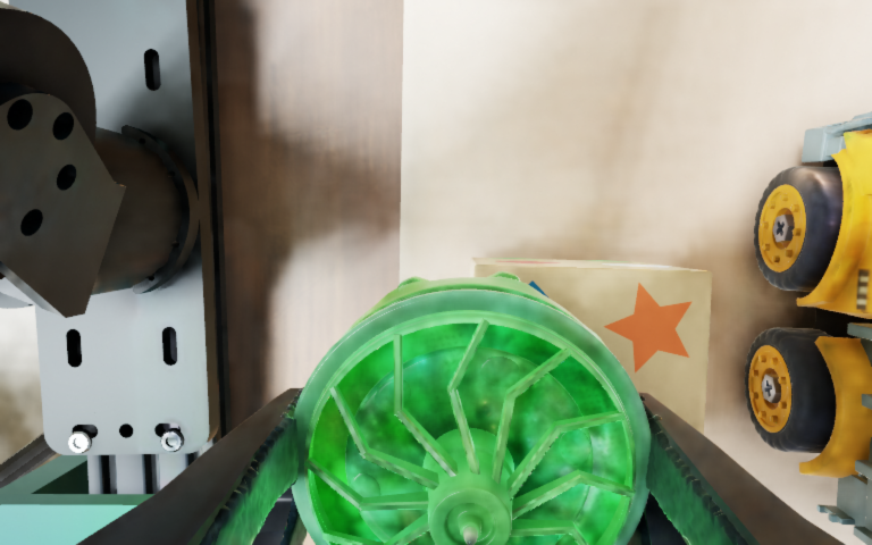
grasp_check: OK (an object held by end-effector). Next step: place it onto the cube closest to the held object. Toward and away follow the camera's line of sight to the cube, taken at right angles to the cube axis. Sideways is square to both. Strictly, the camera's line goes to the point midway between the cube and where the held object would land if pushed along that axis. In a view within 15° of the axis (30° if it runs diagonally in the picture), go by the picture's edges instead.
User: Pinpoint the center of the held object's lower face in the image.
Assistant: (466, 404)

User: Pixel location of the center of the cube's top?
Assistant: (588, 385)

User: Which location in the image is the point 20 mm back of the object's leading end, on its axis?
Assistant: (468, 463)

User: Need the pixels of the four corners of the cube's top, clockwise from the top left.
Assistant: (473, 263), (716, 270), (702, 506), (466, 496)

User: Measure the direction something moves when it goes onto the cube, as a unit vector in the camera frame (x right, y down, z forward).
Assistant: [0.04, -0.06, 1.00]

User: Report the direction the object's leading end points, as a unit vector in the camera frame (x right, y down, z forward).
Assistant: [0.04, -0.21, 0.98]

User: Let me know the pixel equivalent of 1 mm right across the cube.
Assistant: 4.8

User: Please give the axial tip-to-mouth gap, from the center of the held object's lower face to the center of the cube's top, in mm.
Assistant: 21 mm

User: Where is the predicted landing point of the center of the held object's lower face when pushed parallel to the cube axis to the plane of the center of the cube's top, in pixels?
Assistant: (465, 376)

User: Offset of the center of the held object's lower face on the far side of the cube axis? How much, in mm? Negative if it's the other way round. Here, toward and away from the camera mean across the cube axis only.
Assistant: -13

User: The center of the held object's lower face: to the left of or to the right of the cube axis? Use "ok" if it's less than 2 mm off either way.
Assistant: left

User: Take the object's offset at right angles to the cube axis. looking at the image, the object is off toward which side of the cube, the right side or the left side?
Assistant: the left side

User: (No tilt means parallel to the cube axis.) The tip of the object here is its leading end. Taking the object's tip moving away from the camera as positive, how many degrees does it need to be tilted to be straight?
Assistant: 8°

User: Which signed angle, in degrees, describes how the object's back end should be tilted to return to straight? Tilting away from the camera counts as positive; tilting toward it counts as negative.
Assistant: -8°

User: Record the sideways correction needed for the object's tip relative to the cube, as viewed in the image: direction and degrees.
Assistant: Left, 3°

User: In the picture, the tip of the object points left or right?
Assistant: right
